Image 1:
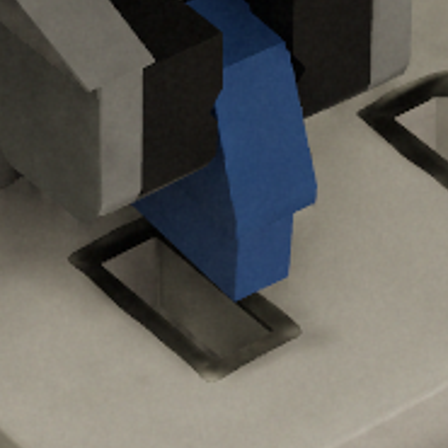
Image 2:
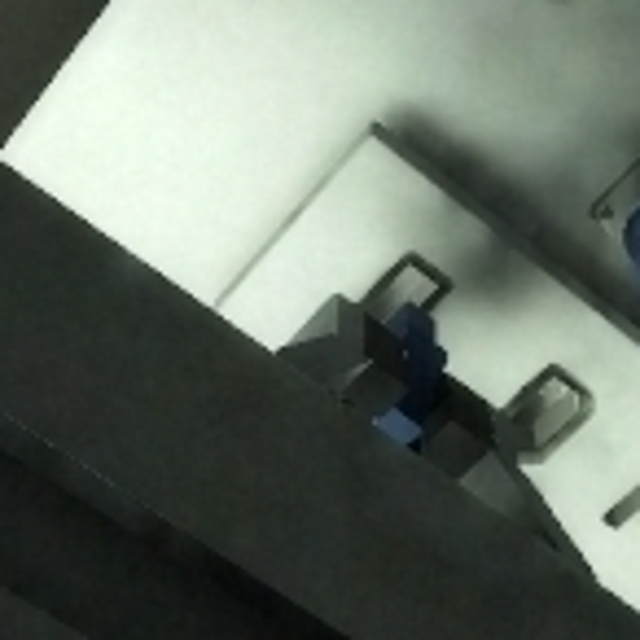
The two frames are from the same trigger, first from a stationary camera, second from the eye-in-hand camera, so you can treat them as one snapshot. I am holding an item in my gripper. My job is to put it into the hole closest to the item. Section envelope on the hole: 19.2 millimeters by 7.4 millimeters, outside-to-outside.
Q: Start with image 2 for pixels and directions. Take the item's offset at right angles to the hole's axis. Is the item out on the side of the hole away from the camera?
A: Yes
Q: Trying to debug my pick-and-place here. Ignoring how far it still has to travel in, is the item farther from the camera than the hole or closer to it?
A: Farther
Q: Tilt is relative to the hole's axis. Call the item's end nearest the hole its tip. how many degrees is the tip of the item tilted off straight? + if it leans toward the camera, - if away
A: +4°
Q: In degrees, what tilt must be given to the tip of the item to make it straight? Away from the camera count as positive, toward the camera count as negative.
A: +4°
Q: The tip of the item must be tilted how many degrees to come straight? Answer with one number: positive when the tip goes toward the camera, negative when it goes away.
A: -4°
